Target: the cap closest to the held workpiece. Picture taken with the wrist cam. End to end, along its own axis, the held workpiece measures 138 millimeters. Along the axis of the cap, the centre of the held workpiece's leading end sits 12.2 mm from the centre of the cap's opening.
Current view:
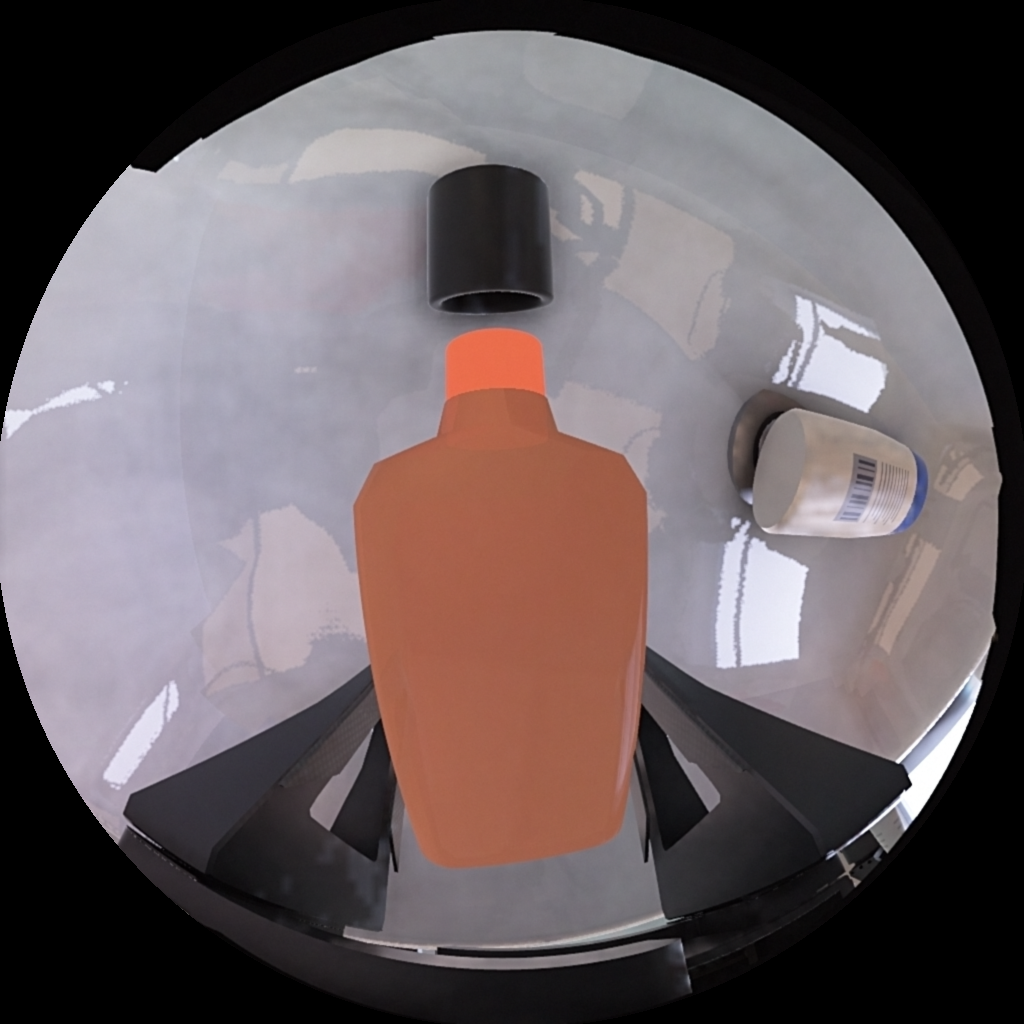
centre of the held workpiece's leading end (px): [493, 350]
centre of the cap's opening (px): [491, 303]
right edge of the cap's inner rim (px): [541, 303]
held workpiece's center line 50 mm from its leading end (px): [503, 560]
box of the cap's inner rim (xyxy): [441, 292, 541, 313]
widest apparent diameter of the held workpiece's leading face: 96 px
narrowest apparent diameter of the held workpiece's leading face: 39 px
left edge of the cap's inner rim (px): [441, 307]
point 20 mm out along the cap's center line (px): [494, 381]
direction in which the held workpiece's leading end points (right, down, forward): [-0.05, -1.00, -0.02]
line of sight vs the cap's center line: 78°
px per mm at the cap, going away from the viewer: 0.8
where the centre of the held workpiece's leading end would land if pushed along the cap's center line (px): [492, 302]
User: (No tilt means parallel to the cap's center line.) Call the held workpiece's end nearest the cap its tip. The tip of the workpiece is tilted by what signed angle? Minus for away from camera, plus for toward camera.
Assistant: -20°
